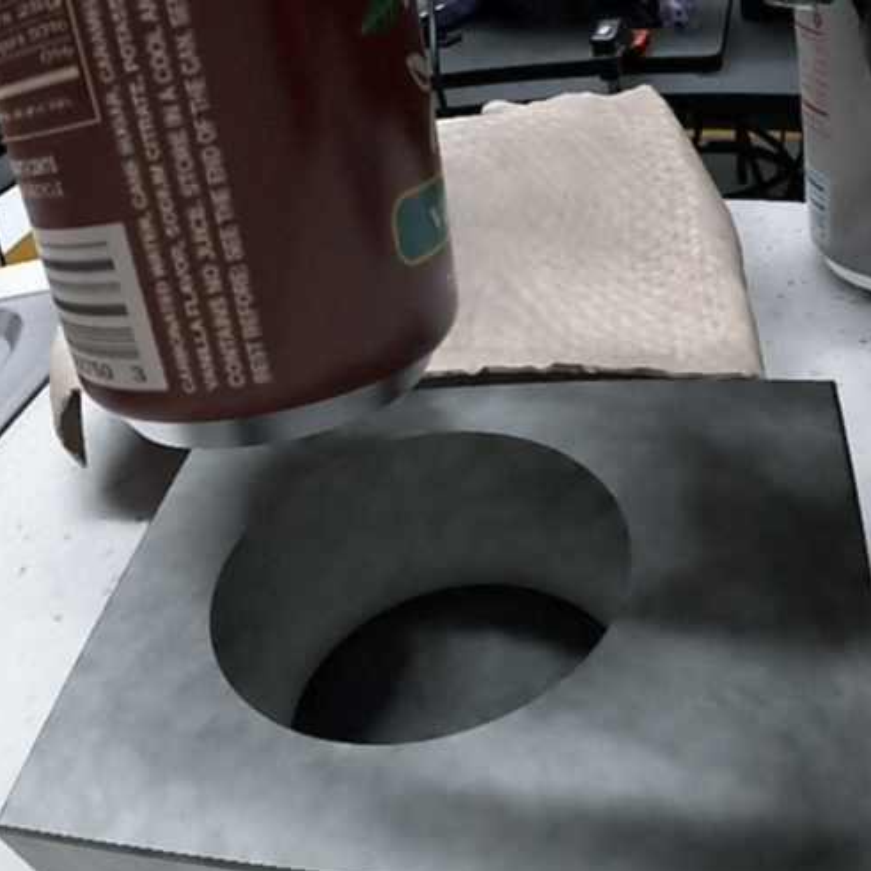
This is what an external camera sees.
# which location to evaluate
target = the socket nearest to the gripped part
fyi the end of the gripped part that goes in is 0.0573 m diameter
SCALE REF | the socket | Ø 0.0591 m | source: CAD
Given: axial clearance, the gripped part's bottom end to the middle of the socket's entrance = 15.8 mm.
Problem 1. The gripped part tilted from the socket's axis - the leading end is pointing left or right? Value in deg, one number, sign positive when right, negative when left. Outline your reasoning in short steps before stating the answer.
Leading end at (278, 378)
50 mm back along its center line: (206, 56)
If it were straight, that would be at (154, 77)
The difference has a component of 55.1 px right
At about 7.7 px/mm, that's 55.1 / 7.7 = 7.2 mm
Its top leans asin(7.2 / 50) = 8° that way, so its leading end points left
Final answer: -8

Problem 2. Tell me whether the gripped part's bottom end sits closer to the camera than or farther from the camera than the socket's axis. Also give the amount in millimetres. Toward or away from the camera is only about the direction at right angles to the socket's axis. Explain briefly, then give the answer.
Leading end at (278, 378), socket at (412, 564)
Gap along the axis ≈ 15.8 mm
Pushed straight in, it lands at (309, 457)
Its miss has a component of 134.7 px farther from the camera
Scale that way ≈ 4.13 px/mm
Offset = 134.7 / 4.13 = 32.6 mm
Final answer: farther, 32.6 mm

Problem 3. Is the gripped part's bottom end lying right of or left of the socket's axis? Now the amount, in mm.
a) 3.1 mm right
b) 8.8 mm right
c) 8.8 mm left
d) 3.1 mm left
c

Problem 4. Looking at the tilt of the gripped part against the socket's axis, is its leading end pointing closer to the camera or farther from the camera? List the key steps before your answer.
If it were straight, the gripped part would be seen about 61° from end-on
It's seen about 68° from end-on
Its top leans 68 - 61 = 7° farther from the camera, so its leading end points closer to the camera
Final answer: closer

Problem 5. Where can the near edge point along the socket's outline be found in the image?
(476, 727)
